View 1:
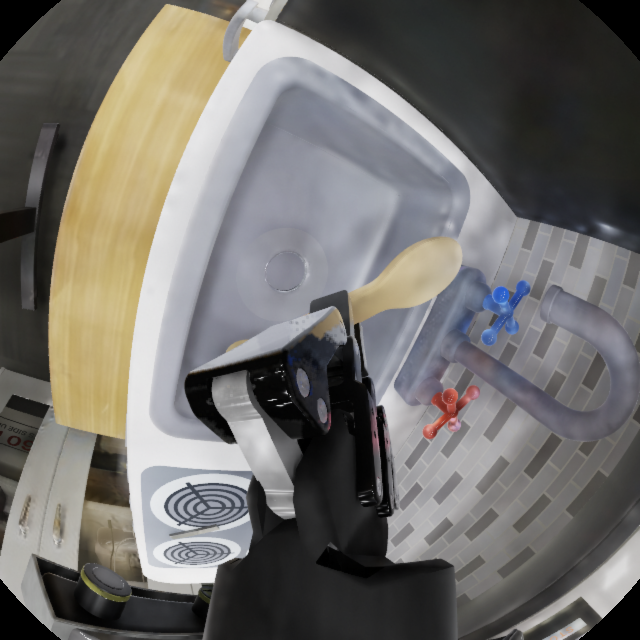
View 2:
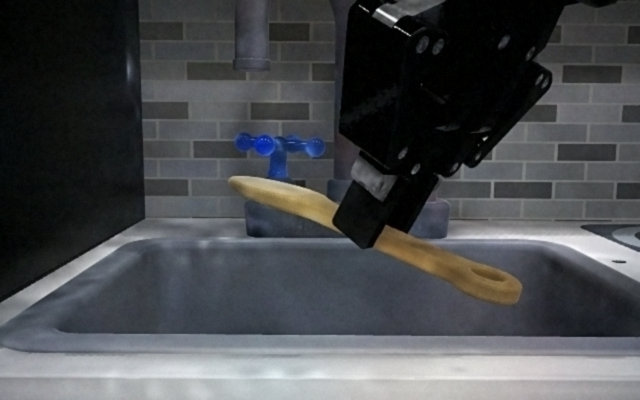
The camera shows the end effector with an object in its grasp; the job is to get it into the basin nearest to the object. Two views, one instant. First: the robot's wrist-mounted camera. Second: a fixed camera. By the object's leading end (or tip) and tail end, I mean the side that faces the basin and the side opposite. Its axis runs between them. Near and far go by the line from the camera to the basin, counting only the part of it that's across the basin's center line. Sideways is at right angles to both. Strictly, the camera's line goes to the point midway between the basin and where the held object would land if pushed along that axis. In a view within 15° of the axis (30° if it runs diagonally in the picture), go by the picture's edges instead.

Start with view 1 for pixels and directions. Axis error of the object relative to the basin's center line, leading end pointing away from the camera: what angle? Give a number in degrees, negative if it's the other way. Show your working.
Leading end at (346, 306)
10 mm back along its center line: (351, 316)
If it were straight, that would be at (354, 313)
The difference has a component of 0.2 px toward the camera
At about 1.43 px/mm, that's 0.2 / 1.43 = 0.1 mm
Its tail end leans asin(0.1 / 10) = 1° that way, so its leading end points away from the camera
Final answer: 1
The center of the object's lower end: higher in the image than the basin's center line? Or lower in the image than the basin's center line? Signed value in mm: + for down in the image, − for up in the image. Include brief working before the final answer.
Leading end at (346, 306), basin at (328, 296)
Gap along the axis ≈ 19.6 mm
Pushed straight in, it lands at (331, 295)
Its miss has a component of 2.9 px up in the image
Scale that way ≈ 1.59 px/mm
Offset = 2.9 / 1.59 = 1.8 mm
Final answer: -1.8
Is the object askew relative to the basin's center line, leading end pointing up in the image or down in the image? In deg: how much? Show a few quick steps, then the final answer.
Leading end at (346, 306)
10 mm back along its center line: (351, 316)
If it were straight, that would be at (354, 313)
The difference has a component of 4.6 px down in the image
At about 1.83 px/mm, that's 4.6 / 1.83 = 2.5 mm
Its tail end leans asin(2.5 / 10) = 14° that way, so its leading end points up in the image
Final answer: 14 degrees up
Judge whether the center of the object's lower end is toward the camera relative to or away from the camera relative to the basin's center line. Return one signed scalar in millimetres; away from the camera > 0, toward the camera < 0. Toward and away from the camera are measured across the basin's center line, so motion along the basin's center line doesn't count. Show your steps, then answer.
View 1: leading end at (346, 306), basin at (328, 296)
View 2: leading end at (353, 233), basin at (355, 276)
Let g be the gap along the axis, d the offset away from view 1's camera, and s the offset downward in view 1
s ≈ -1.9 mm
In view 1 it looks 11.7 mm out along the axis: 0.53 g + 0.85 d + 0.01 s = 11.7
In view 2 it looks 19.4 mm out along the axis: 0.97 g + 0.24 d - 0.06 s = 19.4
Solving: g = 19.5 mm, d = 1.6 mm
Final answer: 1.6
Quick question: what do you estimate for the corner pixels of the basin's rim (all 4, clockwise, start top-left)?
(286, 71), (463, 193), (350, 432), (168, 422)
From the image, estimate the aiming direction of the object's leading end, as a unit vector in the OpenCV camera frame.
[-0.23, -0.57, 0.79]
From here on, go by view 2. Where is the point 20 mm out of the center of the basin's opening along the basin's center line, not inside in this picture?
(356, 233)
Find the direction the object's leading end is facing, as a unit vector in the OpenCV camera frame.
[-0.24, 0.95, 0.21]
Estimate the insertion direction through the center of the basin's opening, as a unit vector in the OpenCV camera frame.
[-0.01, 0.99, 0.13]
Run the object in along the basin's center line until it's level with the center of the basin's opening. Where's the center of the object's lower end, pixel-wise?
(352, 275)
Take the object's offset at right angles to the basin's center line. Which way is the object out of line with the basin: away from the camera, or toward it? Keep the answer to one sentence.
It is out of line away from the camera.
